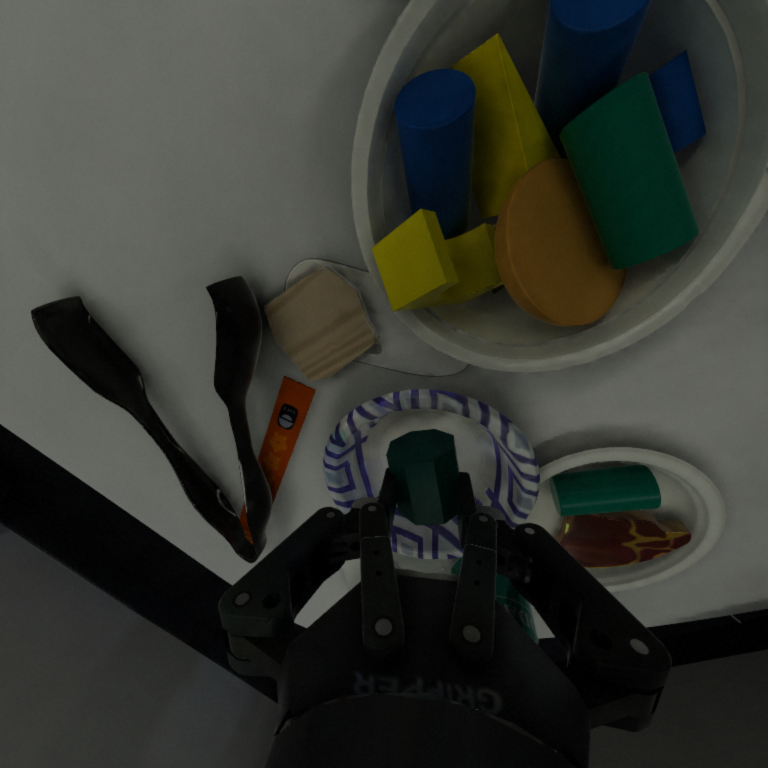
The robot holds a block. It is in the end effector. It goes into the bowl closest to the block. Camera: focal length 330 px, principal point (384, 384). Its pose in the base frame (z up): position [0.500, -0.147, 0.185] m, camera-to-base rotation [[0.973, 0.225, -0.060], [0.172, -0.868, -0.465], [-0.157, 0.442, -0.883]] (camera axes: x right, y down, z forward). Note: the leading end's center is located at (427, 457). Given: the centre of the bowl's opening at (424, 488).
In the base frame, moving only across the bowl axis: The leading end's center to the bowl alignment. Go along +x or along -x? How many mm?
+x, 5.3 mm

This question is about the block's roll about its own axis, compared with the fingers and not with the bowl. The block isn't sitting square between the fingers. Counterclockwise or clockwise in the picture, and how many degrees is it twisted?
Counterclockwise, 11°

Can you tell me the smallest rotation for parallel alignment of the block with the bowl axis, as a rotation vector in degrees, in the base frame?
[8, 2, 0]

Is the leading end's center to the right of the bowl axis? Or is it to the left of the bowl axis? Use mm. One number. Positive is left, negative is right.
-0.5

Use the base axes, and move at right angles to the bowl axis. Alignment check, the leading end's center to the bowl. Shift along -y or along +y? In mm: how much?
-y, 31.4 mm

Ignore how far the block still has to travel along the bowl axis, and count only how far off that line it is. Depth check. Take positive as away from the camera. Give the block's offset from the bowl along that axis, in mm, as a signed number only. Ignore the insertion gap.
-31.9

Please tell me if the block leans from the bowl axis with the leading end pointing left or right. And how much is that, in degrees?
0 deg

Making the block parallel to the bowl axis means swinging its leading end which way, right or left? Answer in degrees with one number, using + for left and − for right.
0

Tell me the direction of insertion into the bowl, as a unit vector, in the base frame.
[0.00, 0.00, -1.00]

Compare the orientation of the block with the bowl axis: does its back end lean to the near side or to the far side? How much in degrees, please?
Near side, 8 deg

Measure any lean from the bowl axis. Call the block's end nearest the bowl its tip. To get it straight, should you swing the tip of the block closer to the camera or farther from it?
closer

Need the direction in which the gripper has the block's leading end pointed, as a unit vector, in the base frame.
[0.03, -0.14, -0.99]

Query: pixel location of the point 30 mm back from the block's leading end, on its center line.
(425, 485)

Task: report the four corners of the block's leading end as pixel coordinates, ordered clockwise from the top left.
(407, 431), (437, 428), (446, 483), (418, 485)

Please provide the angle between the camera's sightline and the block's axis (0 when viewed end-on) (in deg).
30 deg

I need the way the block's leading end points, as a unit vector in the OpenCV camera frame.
[0.16, -0.31, 0.94]

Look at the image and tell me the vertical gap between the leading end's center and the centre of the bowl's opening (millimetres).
5.6 mm

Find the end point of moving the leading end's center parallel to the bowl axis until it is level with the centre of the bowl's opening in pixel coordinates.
(427, 452)
